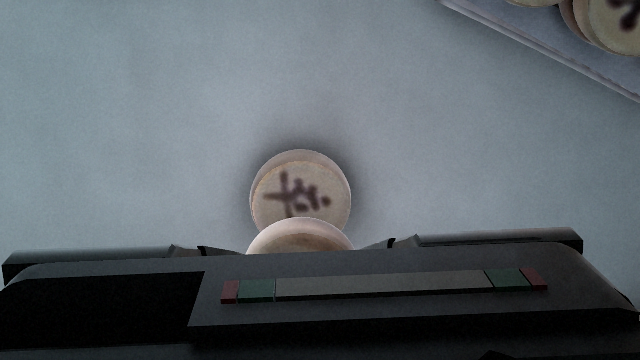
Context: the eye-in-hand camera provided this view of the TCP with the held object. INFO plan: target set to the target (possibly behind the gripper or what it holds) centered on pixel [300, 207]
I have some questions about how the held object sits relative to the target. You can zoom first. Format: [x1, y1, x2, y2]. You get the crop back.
[160, 80, 410, 330]
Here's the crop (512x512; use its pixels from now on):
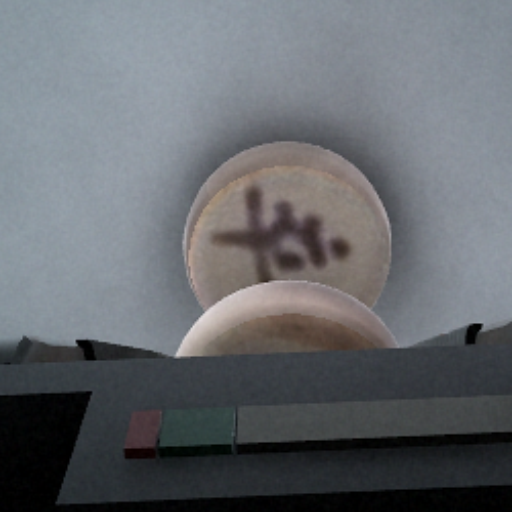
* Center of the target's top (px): [288, 261]
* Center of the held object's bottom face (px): [289, 384]
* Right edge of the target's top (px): [390, 256]
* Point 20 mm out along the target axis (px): [291, 328]
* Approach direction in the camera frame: [-0.04, -0.35, 0.94]
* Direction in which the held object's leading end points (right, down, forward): [-0.03, -0.33, 0.94]
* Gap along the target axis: 26.4 mm
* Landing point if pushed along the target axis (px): [285, 289]
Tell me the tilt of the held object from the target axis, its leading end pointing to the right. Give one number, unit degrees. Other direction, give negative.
0
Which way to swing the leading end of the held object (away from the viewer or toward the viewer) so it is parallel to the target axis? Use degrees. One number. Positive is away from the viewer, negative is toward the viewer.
-1
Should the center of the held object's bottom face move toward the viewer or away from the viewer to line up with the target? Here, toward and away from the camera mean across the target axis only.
Toward
